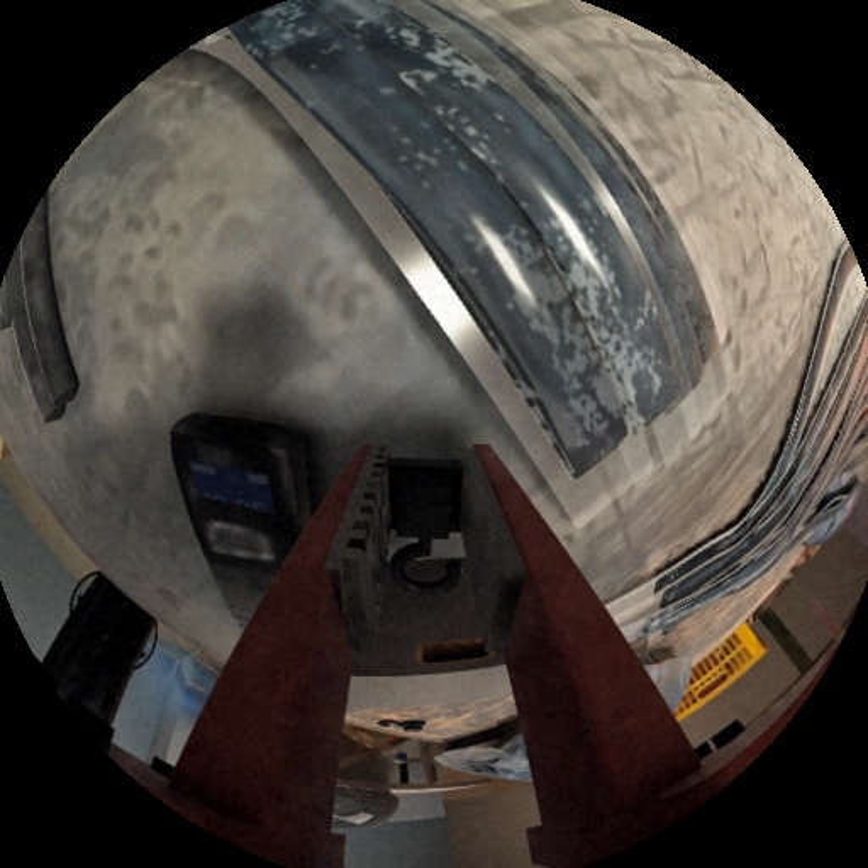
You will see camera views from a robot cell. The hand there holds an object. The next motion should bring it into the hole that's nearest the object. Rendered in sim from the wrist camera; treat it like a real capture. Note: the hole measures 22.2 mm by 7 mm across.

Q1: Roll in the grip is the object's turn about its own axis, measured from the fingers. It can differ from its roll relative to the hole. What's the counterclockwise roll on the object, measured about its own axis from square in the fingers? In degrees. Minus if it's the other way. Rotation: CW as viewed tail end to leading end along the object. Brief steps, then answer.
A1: Across its leading end, its midline runs from [408, 591] to [442, 593]
Square in the fingers, that would run from [408, 593] to [442, 592]
So it's rolled about 6° clockwise
So: -6
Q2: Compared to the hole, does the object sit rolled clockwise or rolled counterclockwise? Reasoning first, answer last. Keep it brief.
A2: Across its leading end, its midline runs from [408, 591] to [442, 593]
Matched to the hole, that would run from [408, 593] to [442, 591]
So it's rolled about 9° clockwise
So: clockwise
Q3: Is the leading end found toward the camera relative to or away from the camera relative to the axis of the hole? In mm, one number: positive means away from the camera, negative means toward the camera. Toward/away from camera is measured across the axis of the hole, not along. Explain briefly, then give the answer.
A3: Leading end at [425, 592], hole at [455, 651]
Gap along the axis ≈ 16.5 mm
Pushed straight in, it lands at [425, 621]
Its miss has a component of 28.3 px away from the camera
Scale that way ≈ 2.54 px/mm
Offset = 28.3 / 2.54 = 11.1 mm
So: +11.1
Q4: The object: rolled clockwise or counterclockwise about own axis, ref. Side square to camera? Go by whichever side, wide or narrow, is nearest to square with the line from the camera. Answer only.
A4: clockwise
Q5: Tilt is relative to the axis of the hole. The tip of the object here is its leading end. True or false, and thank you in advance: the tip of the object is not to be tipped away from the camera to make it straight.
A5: False
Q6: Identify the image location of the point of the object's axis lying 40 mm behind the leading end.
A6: [424, 477]
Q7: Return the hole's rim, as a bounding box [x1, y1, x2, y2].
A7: [420, 638, 490, 663]
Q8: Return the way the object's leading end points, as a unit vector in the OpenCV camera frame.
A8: [-0.01, 0.93, 0.37]
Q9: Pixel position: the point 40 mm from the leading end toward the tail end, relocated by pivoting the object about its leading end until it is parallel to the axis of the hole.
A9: [425, 479]
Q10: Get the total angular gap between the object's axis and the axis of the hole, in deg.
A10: 2 deg
